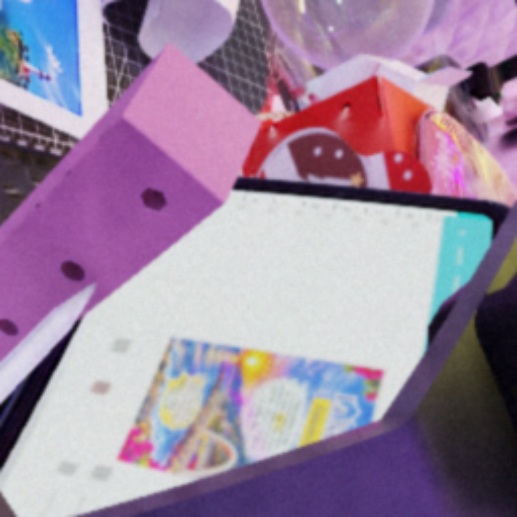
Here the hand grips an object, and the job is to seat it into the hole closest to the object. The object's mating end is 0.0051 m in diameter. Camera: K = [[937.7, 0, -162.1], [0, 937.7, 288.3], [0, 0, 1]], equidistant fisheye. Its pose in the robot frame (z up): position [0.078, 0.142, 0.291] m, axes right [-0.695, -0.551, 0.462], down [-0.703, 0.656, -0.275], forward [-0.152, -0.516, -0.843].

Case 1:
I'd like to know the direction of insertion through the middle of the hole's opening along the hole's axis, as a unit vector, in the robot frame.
[0.00, -1.00, 0.00]
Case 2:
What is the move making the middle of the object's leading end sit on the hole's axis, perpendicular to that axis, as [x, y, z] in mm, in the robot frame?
[5.9, 0.0, -3.5]
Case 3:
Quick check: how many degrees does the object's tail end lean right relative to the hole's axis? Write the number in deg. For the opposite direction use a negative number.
-8
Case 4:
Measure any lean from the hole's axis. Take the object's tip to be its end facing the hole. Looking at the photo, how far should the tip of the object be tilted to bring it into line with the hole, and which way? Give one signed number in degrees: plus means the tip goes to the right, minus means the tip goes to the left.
-8°
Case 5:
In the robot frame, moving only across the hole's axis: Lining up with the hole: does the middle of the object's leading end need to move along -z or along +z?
-z
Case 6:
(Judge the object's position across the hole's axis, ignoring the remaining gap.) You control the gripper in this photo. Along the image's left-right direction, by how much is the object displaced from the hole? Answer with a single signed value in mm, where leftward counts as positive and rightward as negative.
-6.8 mm
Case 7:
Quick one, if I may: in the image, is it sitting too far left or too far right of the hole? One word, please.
right
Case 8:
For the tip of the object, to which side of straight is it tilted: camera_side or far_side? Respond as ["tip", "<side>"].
["tip", "far_side"]
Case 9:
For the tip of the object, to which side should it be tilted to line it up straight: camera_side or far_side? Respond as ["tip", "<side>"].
["tip", "camera_side"]
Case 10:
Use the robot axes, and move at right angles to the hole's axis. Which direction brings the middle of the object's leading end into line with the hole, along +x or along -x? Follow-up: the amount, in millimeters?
5.9 mm +x
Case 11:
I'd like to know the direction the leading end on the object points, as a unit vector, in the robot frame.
[-0.21, -0.97, -0.11]
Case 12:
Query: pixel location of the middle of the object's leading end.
(94, 284)
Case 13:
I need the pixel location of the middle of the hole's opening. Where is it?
(72, 271)
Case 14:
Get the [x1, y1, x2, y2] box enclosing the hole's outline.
[60, 260, 85, 281]
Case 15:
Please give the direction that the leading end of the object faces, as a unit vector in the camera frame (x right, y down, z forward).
[0.63, -0.46, 0.63]
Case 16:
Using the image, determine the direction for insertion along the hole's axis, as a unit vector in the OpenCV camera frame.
[0.55, -0.66, 0.52]
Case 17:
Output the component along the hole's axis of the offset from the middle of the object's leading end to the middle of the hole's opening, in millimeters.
0.6
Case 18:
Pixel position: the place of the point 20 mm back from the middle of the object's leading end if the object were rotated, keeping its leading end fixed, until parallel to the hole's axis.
(63, 337)
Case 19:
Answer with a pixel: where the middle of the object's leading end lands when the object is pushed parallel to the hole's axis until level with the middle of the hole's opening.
(95, 283)
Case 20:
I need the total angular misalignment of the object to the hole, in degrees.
14
